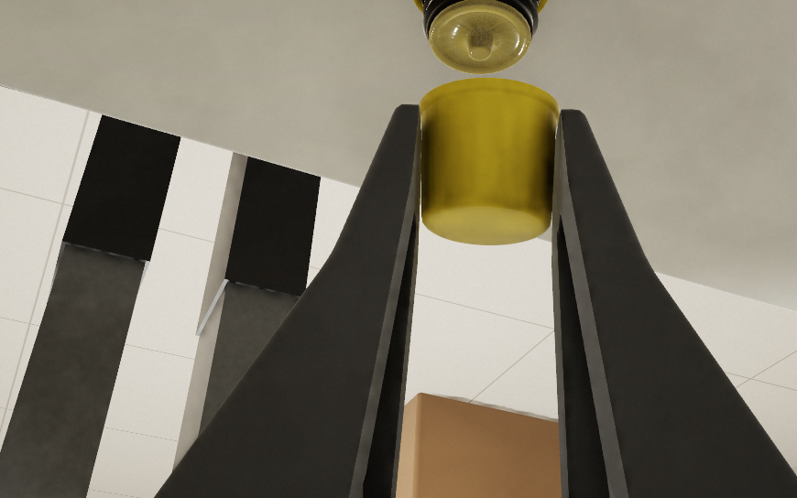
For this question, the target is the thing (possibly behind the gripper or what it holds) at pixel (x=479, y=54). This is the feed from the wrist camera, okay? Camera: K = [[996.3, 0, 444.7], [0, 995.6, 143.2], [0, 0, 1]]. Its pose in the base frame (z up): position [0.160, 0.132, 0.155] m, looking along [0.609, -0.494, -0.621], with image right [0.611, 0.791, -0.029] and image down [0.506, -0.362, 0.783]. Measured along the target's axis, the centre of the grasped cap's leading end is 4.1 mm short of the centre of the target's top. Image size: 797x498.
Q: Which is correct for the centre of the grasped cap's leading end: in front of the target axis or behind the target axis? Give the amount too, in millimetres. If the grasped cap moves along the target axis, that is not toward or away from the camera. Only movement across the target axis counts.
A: 8 mm behind
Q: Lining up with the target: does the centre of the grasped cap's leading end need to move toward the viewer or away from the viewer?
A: toward
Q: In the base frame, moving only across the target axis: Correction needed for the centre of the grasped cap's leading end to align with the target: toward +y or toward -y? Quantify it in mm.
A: 4 mm +y
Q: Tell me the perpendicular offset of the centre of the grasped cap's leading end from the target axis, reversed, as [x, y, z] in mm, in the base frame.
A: [-7.5, 3.6, 0.0]
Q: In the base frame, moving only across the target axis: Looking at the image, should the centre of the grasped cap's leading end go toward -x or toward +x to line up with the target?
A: -x
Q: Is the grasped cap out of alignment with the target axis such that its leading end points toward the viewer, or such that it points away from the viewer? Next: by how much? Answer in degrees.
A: 14° toward
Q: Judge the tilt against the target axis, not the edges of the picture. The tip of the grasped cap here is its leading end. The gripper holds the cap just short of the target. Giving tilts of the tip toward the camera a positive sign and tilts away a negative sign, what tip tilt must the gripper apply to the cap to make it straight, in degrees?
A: -14°
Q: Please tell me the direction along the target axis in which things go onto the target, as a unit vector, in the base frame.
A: [0.00, 0.00, -1.00]
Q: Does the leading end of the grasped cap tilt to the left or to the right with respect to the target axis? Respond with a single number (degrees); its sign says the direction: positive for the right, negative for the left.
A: 1
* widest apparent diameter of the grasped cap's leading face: 141 px
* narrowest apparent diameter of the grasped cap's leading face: 63 px
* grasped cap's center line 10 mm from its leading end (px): (487, 169)
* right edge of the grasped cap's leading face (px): (559, 111)
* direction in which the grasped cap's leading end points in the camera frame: [0.04, -0.91, 0.41]
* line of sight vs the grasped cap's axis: 64°
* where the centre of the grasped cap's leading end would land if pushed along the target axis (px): (489, 90)
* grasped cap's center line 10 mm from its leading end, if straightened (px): (488, 161)
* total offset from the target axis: 8 mm
